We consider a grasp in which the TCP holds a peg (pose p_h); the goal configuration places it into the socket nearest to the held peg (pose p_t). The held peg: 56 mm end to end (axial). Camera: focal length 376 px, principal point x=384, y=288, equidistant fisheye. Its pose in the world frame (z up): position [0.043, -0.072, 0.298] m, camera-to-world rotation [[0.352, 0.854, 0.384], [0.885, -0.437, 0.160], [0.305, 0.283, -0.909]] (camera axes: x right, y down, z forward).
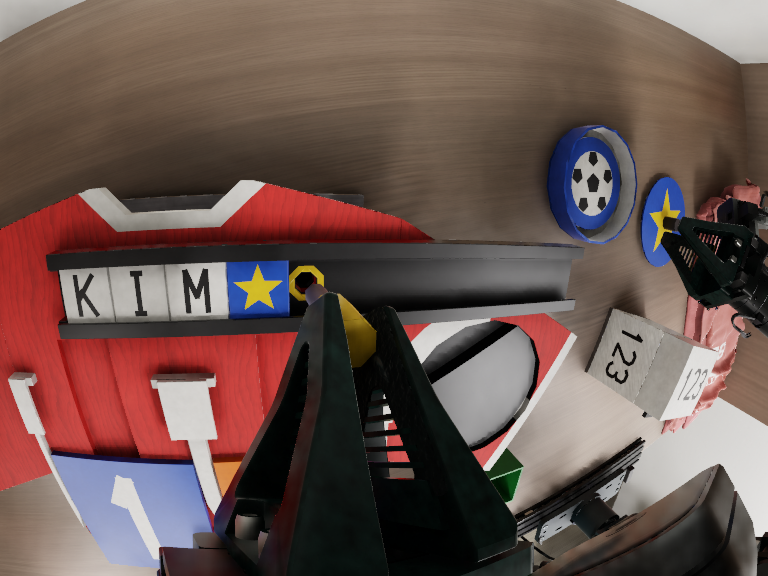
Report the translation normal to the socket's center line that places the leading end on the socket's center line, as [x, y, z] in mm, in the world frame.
[3.2, -2.1, 0.0]
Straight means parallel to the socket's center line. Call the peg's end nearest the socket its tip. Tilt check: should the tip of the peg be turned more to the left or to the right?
right
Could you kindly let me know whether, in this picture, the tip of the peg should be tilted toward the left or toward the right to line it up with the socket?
The tip should be tilted toward the right.
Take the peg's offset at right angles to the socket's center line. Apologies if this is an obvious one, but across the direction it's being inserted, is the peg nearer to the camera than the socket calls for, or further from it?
nearer
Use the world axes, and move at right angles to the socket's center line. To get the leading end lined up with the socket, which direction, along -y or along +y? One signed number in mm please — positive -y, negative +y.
2.1
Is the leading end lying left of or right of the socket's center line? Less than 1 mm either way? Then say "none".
Right
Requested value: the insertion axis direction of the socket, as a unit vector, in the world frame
[0.00, 0.00, -1.00]
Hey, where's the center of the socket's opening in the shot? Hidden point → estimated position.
x=306, y=283
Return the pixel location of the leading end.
x=314, y=292
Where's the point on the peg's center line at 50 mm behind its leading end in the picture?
x=345, y=336
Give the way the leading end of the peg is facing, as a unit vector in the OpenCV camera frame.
[-0.36, -0.27, 0.89]
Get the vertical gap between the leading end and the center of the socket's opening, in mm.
27.6 mm
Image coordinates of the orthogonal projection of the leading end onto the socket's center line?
x=313, y=300
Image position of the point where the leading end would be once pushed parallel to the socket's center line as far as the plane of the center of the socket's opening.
x=307, y=276
